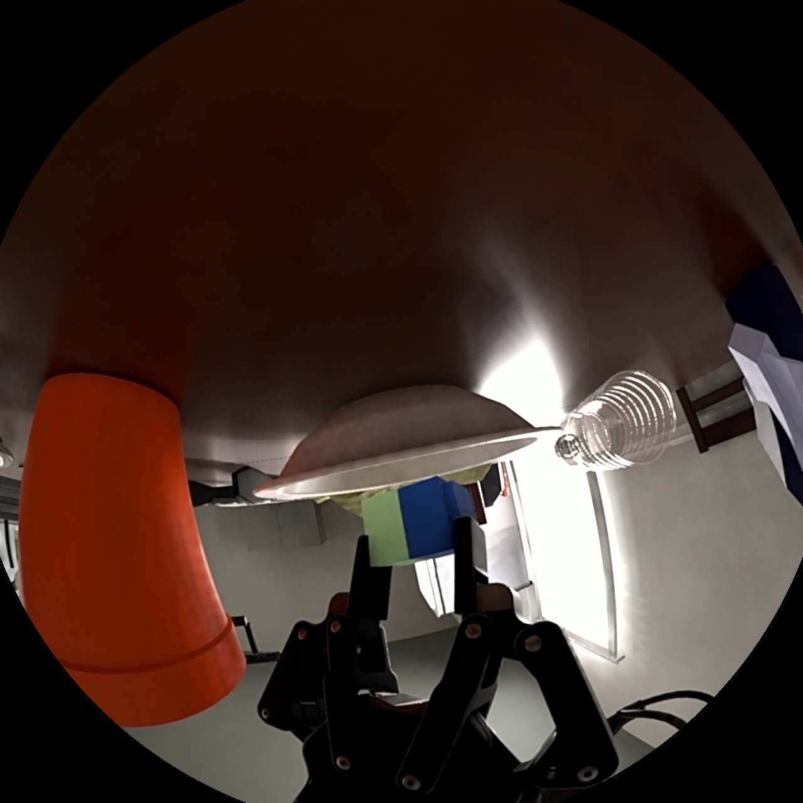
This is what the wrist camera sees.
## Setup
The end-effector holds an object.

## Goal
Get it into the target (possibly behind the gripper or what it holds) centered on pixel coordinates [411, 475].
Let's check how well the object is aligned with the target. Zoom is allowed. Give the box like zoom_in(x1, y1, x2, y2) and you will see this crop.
zoom_in(90, 170, 590, 670)
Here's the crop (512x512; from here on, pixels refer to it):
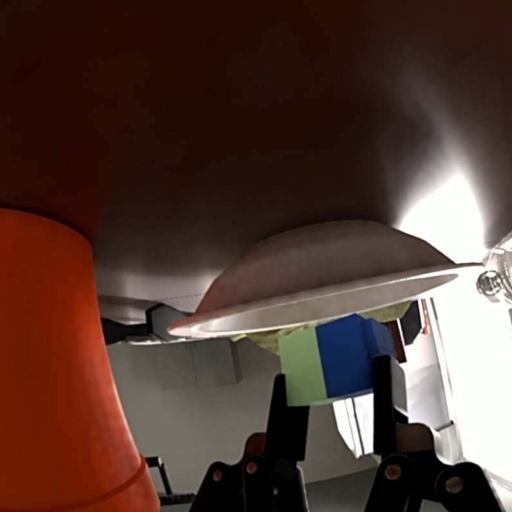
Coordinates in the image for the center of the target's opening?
(329, 313)
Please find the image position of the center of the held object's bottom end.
(330, 332)
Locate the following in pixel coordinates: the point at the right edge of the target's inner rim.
(456, 282)
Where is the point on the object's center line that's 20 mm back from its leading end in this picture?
(338, 374)
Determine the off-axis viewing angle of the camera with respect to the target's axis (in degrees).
86
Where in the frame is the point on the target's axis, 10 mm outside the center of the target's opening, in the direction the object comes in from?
(333, 334)
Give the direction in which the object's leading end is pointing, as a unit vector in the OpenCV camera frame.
[-0.16, -0.81, 0.57]
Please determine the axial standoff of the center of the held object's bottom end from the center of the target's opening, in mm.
8.9
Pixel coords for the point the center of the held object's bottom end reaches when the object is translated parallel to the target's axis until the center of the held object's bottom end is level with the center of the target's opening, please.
(327, 314)
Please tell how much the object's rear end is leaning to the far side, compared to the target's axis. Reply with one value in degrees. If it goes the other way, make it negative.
-17
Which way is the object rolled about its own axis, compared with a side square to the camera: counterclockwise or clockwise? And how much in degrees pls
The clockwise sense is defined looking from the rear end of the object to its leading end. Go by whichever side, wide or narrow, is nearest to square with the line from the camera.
24° counterclockwise
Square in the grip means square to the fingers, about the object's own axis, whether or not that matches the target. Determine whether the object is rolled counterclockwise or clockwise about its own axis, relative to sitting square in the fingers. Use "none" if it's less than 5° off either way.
none
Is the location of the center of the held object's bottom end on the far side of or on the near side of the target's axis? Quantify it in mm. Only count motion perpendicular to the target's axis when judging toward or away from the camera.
Can't tell exactly from this view: somewhere between 17.0 mm to the near side and 14.0 mm to the far side. A closer look or another angle would help.
